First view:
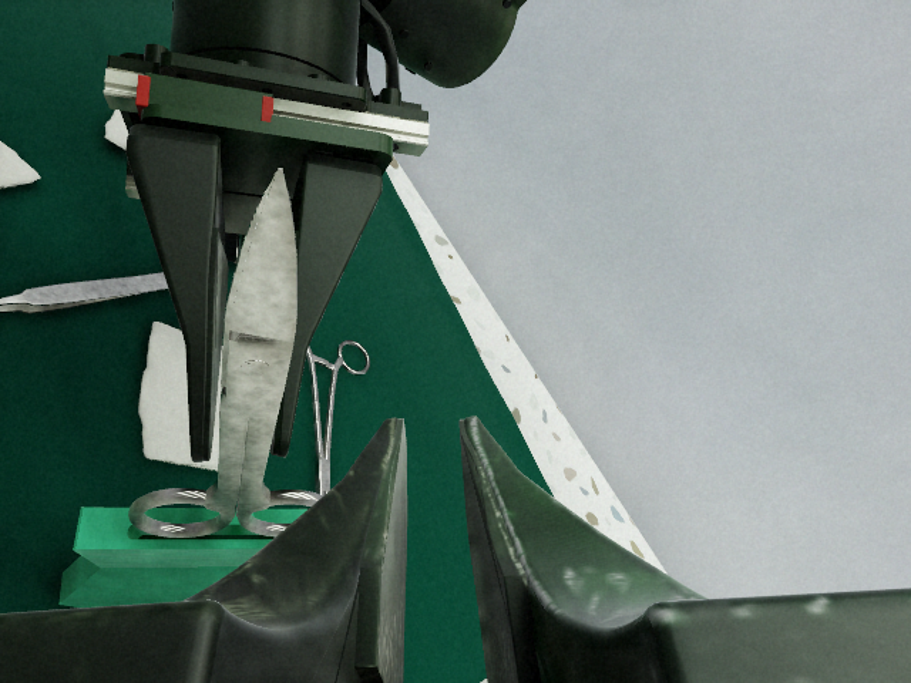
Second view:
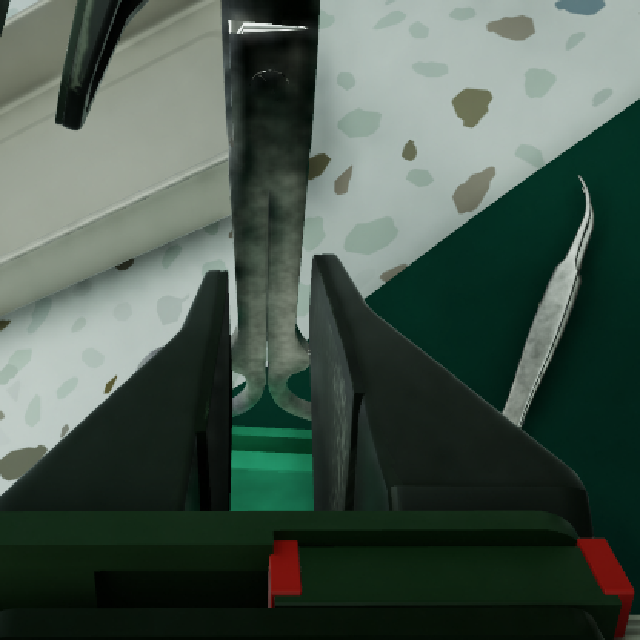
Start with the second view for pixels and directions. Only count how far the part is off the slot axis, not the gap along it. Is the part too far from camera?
Yes
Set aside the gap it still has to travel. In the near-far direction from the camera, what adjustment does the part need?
Move it nearer the camera.
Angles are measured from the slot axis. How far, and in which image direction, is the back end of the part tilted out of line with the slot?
2.5° to the left
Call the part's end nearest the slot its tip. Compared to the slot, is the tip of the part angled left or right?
Right.
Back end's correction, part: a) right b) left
a
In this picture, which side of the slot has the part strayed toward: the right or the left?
It has strayed toward the left.
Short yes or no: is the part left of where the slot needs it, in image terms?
Yes
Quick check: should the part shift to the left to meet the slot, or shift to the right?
It should shift to the right.
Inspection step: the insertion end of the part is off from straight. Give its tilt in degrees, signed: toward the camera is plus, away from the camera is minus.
-11.1°
